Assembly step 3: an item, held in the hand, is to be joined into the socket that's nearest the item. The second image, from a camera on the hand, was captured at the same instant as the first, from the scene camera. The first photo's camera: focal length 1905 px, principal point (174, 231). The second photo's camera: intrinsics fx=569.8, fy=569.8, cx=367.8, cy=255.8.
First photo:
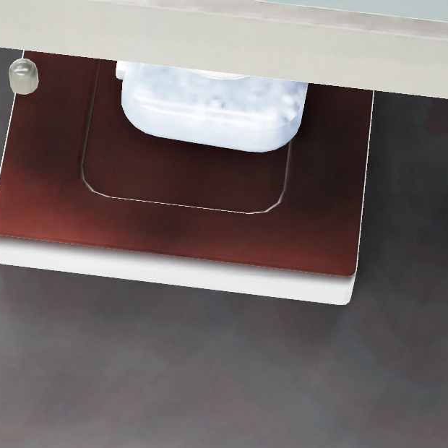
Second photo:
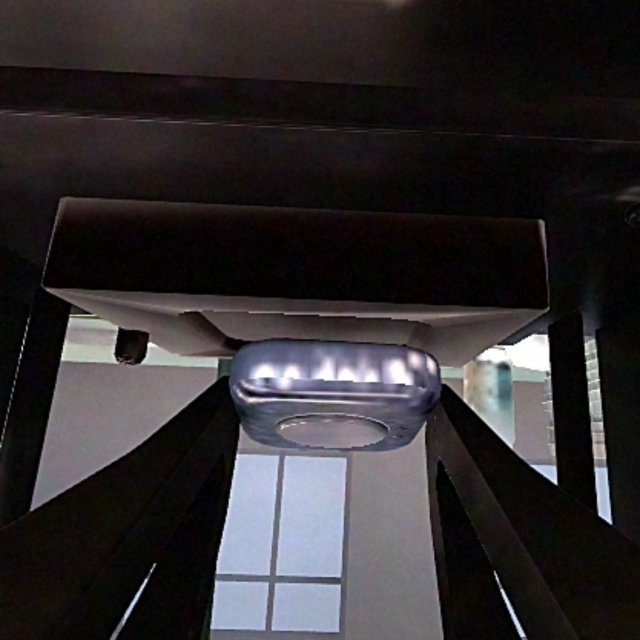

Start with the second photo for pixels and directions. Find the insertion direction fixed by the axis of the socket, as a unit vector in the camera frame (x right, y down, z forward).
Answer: [0.04, -0.95, 0.31]
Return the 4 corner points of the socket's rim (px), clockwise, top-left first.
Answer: (165, 308), (439, 320), (408, 360), (225, 352)
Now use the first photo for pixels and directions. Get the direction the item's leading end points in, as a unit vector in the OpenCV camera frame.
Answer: [-0.05, 0.64, 0.76]
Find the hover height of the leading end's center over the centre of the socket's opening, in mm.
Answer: 9
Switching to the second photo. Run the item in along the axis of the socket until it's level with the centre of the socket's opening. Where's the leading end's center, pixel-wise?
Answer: (336, 338)
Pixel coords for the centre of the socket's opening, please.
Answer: (311, 339)
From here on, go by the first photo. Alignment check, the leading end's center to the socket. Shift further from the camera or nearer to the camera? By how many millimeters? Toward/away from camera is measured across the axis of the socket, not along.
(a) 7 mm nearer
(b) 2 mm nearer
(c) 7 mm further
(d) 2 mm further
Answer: b
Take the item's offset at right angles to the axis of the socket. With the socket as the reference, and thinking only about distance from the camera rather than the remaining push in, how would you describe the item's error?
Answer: Further from the camera than the target
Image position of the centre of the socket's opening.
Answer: (193, 103)
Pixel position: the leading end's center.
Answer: (220, 75)
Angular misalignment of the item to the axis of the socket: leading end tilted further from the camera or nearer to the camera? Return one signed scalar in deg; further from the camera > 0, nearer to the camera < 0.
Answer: -14
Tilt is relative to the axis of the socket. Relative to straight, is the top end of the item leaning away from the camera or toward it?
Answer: It leans 14 degrees away from the camera.
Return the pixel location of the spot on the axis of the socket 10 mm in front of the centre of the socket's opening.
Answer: (193, 80)
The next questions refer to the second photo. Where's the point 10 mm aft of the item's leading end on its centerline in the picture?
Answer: (332, 428)
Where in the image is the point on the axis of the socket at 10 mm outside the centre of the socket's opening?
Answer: (308, 386)
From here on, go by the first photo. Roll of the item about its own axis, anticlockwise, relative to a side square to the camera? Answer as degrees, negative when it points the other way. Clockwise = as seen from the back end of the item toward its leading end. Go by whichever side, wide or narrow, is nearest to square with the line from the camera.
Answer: -6
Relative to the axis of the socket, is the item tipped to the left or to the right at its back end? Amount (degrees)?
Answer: 2° right
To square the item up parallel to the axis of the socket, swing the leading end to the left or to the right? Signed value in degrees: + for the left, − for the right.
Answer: -2
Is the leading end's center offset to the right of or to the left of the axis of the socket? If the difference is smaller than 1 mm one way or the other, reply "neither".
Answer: Right
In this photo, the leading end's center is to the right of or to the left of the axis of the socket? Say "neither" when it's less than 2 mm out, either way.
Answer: Right
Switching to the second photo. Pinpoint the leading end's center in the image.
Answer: (334, 379)
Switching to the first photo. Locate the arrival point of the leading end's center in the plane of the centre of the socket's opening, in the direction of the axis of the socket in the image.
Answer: (219, 95)
